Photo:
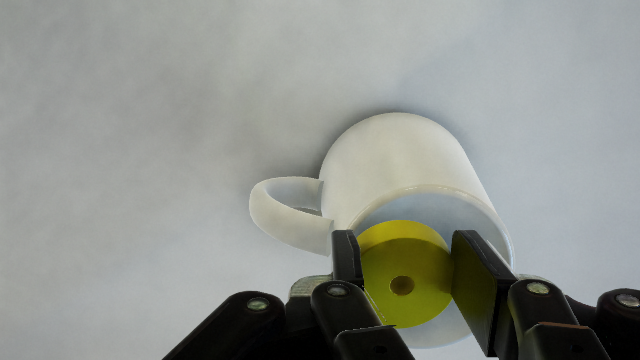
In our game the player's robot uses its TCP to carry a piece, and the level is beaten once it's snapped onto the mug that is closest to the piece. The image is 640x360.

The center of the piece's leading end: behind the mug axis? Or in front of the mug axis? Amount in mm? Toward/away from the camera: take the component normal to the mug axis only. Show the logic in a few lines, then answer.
Leading end at (396, 265), mug at (424, 270)
Gap along the axis ≈ 10.0 mm
Pushed straight on, it lands at (393, 253)
Its miss has a component of 25.2 px toward the viewer
Scale that way ≈ 2.59 px/mm
Offset = 25.2 / 2.59 = 9.7 mm
=> In front, 9.7 mm
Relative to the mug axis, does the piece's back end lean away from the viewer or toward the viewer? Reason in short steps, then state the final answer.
If it were straight, the piece would be seen about 25° from end-on
It's seen about 37° from end-on
Its back end leans 37 - 25 = 12° away from the viewer, so its leading end points toward the viewer
=> Away
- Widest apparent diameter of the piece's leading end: 108 px
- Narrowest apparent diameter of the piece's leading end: 87 px
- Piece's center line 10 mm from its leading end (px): (401, 283)
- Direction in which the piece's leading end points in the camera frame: [-0.03, -0.45, 0.89]
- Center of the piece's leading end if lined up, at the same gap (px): (429, 283)
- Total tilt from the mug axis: 11 degrees
